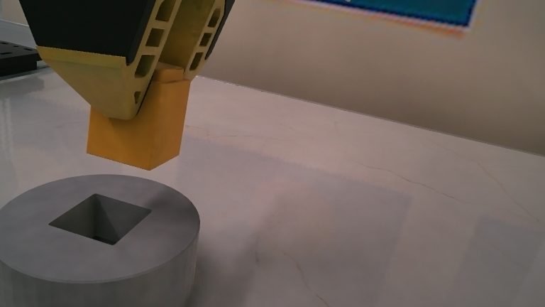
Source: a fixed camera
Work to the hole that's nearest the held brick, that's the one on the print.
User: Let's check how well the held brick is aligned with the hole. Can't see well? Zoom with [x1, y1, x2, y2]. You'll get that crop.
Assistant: [0, 17, 290, 307]
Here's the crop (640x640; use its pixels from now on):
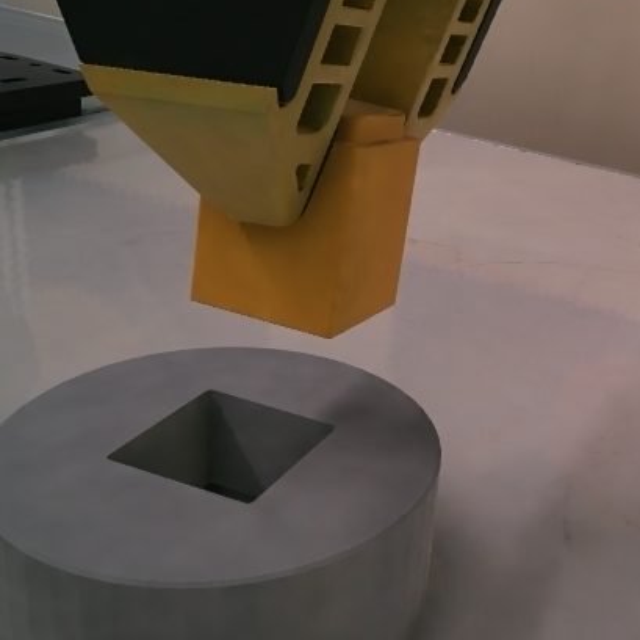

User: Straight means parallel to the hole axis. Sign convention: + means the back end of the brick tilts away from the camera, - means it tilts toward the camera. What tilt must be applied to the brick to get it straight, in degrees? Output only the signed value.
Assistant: -6

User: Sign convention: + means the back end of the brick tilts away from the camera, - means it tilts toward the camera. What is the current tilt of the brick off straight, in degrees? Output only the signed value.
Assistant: +6

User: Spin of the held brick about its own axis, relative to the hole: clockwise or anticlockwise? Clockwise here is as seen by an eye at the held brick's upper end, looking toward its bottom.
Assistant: Anticlockwise

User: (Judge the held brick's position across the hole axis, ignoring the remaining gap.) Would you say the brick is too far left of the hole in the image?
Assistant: No

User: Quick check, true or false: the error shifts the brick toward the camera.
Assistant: False

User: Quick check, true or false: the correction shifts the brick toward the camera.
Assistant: True

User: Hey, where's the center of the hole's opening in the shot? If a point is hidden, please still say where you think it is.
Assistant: (227, 441)

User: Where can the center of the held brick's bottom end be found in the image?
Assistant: (298, 301)

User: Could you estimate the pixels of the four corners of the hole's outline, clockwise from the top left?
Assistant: (103, 458), (209, 388), (337, 426), (250, 504)

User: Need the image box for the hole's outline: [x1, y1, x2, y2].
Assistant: [103, 388, 337, 504]

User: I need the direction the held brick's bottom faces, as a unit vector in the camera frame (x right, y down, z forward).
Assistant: [-0.21, 0.94, 0.26]

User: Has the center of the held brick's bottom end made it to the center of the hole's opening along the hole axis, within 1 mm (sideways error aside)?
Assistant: No

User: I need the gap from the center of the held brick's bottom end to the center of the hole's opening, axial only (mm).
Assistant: 29.1 mm

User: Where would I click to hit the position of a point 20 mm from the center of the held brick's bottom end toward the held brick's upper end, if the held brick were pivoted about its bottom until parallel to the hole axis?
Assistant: (302, 214)

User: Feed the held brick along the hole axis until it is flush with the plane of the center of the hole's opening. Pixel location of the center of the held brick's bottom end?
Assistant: (294, 418)
